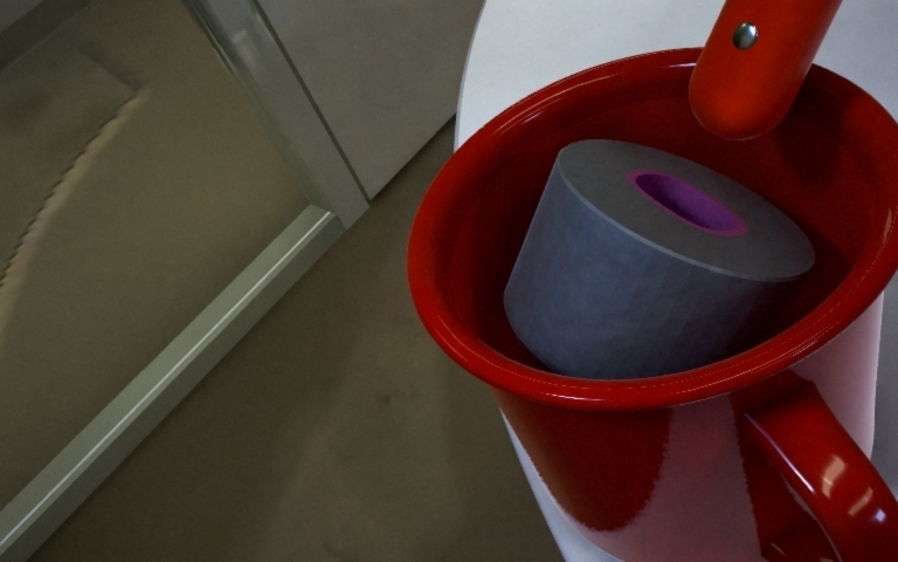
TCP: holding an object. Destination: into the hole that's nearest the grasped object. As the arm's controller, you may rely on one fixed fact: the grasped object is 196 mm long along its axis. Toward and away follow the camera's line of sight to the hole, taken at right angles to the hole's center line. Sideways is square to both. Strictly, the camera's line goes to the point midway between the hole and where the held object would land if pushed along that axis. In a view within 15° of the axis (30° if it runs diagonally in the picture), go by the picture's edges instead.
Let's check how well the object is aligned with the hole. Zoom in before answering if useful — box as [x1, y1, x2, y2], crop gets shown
[478, 0, 898, 420]
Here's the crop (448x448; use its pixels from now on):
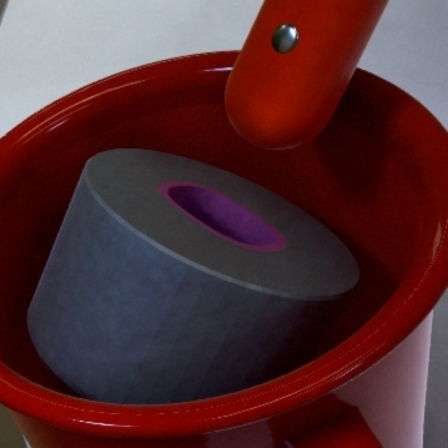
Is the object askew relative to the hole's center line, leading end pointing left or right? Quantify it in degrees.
0°
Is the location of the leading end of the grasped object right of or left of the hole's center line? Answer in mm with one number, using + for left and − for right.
0.0
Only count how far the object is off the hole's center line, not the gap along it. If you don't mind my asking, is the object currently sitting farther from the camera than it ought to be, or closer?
closer
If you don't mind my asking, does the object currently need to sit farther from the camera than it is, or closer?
farther
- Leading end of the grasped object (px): [256, 144]
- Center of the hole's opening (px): [221, 214]
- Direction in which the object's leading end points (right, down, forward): [-0.28, 0.83, 0.49]
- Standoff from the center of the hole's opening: 14.6 mm
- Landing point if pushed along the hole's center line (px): [220, 217]
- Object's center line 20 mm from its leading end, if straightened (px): [311, 31]
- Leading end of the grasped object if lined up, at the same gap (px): [257, 141]
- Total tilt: 1°
